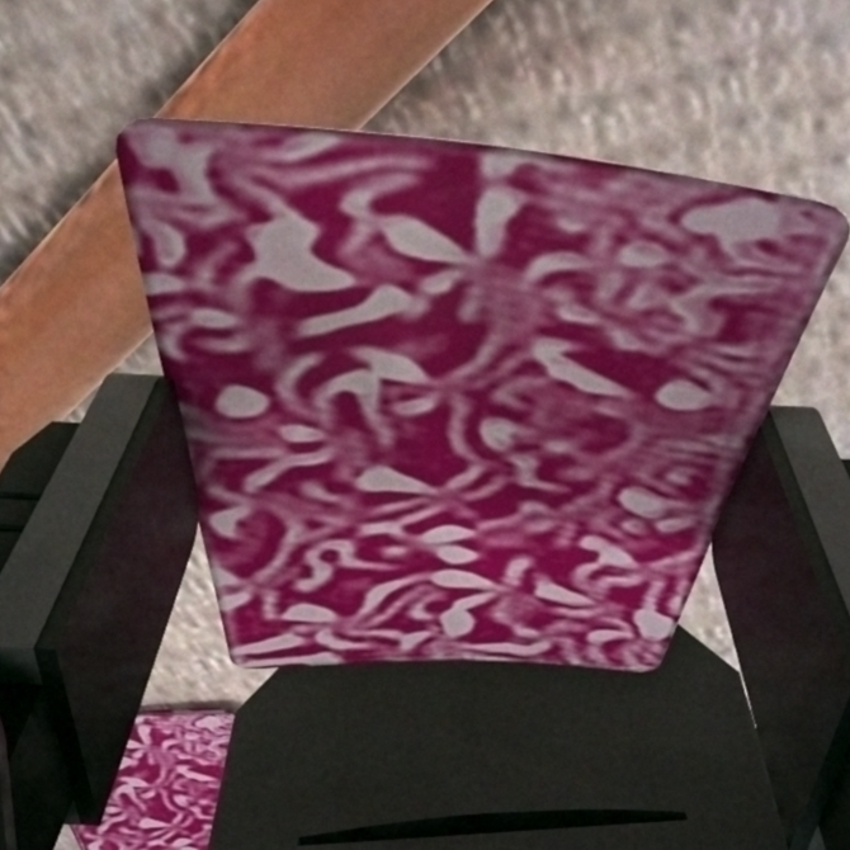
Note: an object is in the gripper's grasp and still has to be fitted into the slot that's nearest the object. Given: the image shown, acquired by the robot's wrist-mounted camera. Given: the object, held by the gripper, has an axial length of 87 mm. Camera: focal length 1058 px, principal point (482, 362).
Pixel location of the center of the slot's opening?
(491, 822)
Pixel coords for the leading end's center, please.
(450, 666)
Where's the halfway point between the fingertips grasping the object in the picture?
(461, 471)
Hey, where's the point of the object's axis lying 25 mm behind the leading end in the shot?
(455, 569)
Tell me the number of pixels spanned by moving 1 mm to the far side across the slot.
6.0
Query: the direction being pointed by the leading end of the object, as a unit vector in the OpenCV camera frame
[-0.05, 0.68, 0.73]
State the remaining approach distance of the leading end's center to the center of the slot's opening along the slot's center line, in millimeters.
31.6 mm
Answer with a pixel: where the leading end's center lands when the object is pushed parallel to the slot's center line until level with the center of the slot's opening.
(470, 805)
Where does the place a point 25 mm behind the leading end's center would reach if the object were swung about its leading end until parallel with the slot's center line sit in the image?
(430, 530)
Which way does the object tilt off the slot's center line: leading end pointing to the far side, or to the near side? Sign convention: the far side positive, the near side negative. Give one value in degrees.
+15.1
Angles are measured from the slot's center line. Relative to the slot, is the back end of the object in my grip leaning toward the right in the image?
Yes
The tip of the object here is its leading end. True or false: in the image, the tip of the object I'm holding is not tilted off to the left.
False
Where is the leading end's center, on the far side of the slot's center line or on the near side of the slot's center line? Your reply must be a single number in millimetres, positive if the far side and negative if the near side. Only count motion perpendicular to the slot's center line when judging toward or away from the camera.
+3.5
